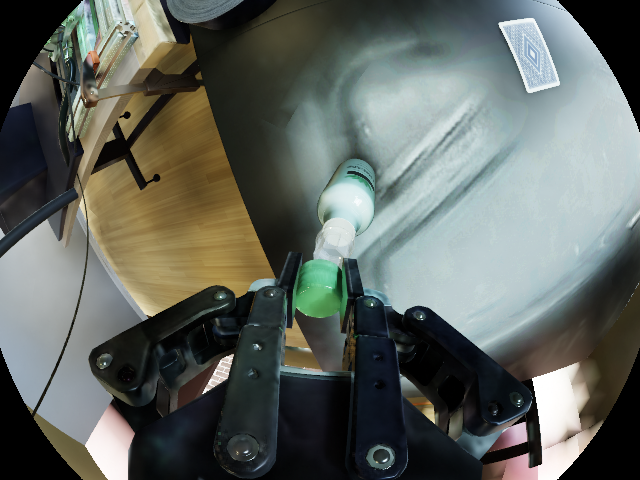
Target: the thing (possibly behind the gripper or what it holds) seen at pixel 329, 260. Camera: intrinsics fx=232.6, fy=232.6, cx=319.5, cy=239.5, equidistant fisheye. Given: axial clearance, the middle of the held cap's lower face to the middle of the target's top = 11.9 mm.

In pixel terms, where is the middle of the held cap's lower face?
(320, 276)
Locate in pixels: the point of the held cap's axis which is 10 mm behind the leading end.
(319, 289)
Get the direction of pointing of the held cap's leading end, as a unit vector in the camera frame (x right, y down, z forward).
[0.04, -0.55, 0.84]
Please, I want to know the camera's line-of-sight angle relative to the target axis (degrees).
39.3
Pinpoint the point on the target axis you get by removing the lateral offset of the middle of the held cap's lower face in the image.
(325, 273)
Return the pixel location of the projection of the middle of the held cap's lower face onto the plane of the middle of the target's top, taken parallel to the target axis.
(324, 263)
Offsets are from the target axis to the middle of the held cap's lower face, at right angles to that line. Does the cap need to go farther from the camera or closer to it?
Closer to the camera, by 3 mm.
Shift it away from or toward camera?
Toward
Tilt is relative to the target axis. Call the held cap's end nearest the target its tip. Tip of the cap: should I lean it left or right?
Right.
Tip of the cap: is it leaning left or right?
Left.
